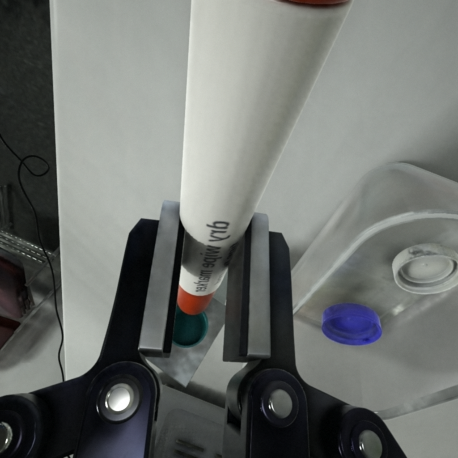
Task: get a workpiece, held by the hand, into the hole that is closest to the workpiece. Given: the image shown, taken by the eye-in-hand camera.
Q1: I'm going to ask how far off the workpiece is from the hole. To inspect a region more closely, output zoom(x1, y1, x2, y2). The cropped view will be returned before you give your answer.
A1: zoom(140, 250, 270, 380)
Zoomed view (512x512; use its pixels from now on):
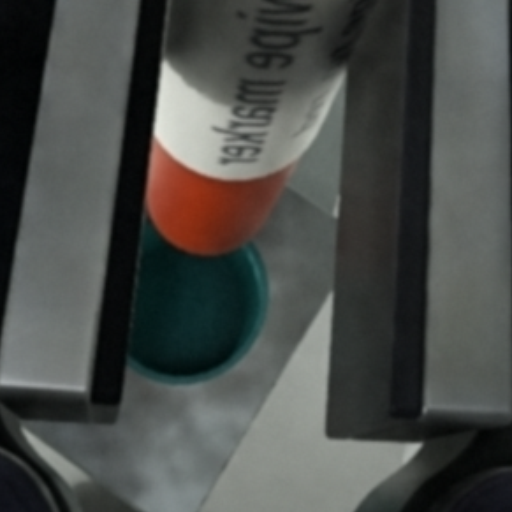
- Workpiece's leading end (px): (209, 192)
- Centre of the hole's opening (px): (184, 293)
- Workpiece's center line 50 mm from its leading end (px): (251, 30)
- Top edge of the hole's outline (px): (189, 215)
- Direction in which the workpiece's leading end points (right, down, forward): [-0.18, 0.49, 0.85]
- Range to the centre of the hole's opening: 14.5 cm
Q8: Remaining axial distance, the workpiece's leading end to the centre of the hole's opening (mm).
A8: Unclear from nearly end-on: about 0 to 7 mm. A side view would help.
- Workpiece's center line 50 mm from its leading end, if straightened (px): (252, 64)
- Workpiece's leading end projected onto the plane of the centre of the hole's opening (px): (207, 198)
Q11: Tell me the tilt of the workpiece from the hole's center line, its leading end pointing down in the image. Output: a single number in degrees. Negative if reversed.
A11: 3.5
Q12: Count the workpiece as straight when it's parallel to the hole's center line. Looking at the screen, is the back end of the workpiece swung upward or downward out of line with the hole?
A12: upward
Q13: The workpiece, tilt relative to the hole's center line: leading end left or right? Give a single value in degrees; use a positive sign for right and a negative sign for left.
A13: 0.2
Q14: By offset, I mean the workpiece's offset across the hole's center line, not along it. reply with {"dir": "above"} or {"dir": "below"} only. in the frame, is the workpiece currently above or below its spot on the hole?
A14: {"dir": "above"}
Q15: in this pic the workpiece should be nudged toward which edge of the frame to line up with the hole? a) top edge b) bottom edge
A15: b
